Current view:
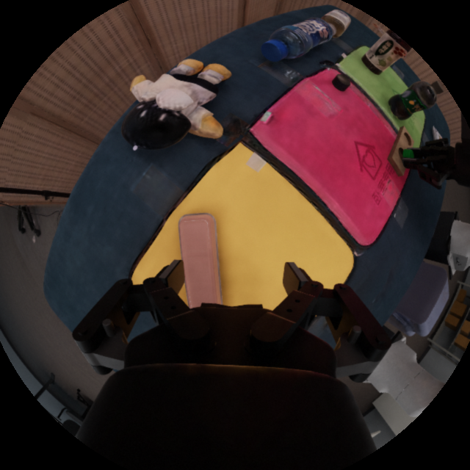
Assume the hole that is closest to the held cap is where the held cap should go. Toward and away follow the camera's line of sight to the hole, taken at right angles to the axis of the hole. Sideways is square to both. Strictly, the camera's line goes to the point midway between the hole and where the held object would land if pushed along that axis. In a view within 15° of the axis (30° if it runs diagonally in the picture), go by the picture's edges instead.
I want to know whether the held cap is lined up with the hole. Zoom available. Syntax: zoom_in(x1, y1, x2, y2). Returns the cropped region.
zoom_in(350, 100, 450, 200)
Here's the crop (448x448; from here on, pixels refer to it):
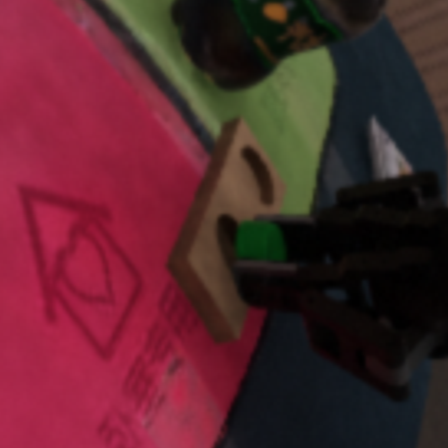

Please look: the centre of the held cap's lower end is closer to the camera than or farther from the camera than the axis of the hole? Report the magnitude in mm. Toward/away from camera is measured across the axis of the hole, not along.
Hard to tell from this view: somewhere between 11.0 mm closer and 5.0 mm farther. I'd look again from closer, or from another side.
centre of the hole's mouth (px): [234, 246]
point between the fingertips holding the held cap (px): [259, 259]
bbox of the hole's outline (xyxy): [215, 213, 252, 280]
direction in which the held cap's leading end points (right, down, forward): [-0.23, -0.35, 0.91]
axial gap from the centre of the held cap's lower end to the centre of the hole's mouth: 5.4 mm
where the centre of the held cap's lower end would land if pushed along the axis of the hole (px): [238, 253]
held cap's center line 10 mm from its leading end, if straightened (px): [261, 247]
